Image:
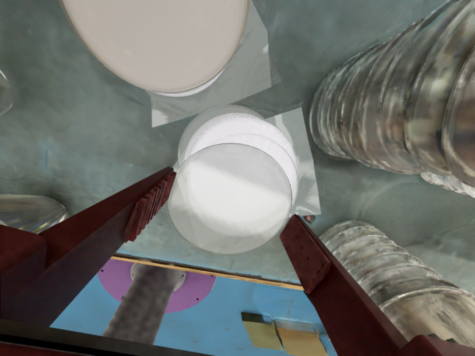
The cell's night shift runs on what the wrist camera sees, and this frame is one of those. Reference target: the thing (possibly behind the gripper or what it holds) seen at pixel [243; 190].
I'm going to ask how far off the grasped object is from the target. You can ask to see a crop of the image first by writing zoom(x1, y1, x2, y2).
zoom(110, 70, 370, 330)
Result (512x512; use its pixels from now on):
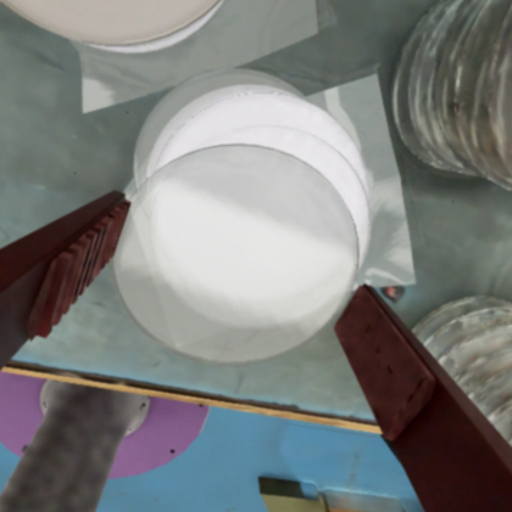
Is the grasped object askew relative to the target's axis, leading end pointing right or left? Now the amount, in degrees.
right, 1°
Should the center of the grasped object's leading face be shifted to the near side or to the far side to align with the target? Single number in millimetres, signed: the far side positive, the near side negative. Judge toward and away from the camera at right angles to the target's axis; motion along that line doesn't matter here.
-4.8
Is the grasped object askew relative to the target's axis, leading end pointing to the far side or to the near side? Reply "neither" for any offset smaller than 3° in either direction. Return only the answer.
neither
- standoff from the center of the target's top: 9.9 mm
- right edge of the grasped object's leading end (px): (357, 246)
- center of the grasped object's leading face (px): (237, 265)
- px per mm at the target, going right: 2.6
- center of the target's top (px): (263, 237)
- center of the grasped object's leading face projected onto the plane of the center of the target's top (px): (236, 253)
